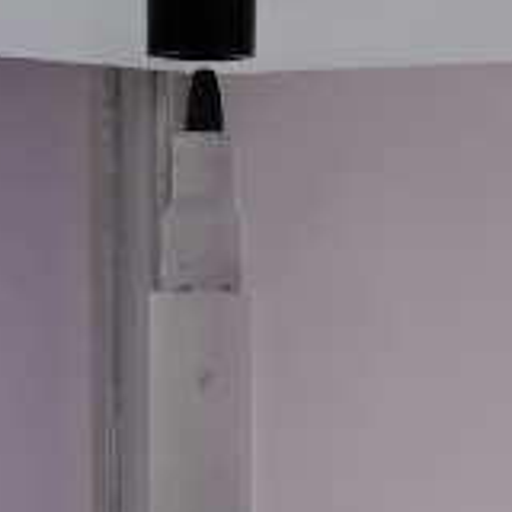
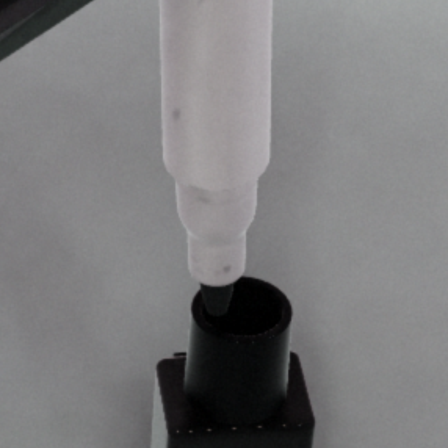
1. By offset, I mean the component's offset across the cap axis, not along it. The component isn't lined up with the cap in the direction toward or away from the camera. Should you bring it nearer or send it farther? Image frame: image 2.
Farther

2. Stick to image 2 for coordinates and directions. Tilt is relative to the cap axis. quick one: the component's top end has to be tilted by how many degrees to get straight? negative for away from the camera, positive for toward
-4°

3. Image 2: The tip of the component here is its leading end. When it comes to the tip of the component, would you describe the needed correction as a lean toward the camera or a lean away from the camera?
Toward

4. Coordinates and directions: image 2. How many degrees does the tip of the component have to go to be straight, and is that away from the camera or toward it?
4°, toward the camera

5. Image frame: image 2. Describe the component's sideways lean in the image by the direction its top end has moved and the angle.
Left, 3°

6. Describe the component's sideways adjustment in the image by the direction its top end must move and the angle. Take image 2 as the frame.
Right, 3°

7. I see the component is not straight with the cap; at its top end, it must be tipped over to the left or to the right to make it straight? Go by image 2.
It must be tipped to the right.

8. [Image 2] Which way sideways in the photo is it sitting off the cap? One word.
left

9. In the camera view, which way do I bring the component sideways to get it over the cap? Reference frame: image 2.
To the right
